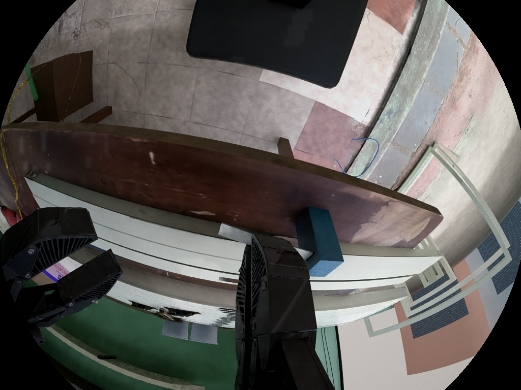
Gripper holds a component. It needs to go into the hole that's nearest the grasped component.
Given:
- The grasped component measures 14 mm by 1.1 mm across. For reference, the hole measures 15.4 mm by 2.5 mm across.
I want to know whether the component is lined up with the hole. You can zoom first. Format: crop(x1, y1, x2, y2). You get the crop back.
crop(250, 200, 350, 300)
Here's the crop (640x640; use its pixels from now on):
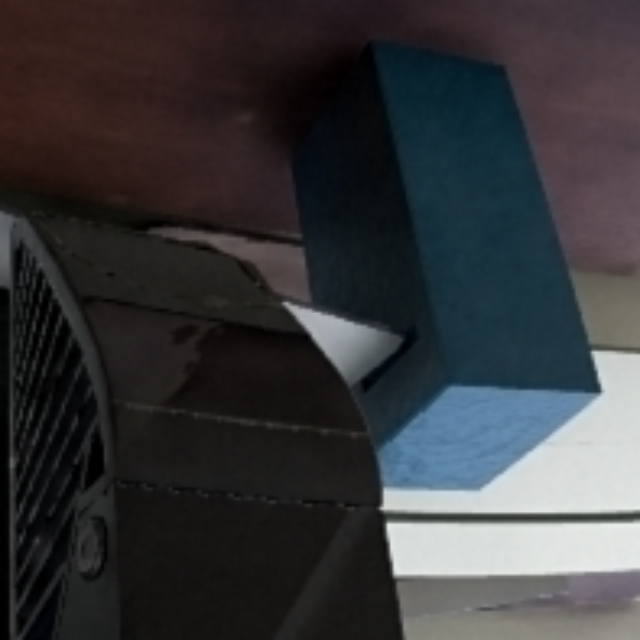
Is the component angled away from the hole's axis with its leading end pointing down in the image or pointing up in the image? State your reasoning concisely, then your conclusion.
Leading end at (378, 362)
10 mm back along its center line: (312, 343)
If it were straight, that would be at (309, 355)
The difference has a component of 12.1 px up in the image
At about 7.83 px/mm, that's 12.1 / 7.83 = 1.5 mm
Its tail end leans asin(1.5 / 10) = 9° that way, so its leading end points down in the image
Final answer: down
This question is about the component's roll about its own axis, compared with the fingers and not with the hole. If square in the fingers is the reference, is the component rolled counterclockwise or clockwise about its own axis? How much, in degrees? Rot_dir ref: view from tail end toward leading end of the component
0°
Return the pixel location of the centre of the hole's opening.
(388, 360)
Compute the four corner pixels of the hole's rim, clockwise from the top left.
(414, 322), (418, 339), (363, 394), (360, 378)
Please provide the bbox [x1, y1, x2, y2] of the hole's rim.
[360, 322, 418, 394]
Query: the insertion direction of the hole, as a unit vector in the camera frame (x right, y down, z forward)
[0.96, 0.20, 0.18]
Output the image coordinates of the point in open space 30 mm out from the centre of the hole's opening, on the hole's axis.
(174, 337)
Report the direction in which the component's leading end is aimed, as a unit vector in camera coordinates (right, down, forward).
[0.92, 0.35, 0.16]
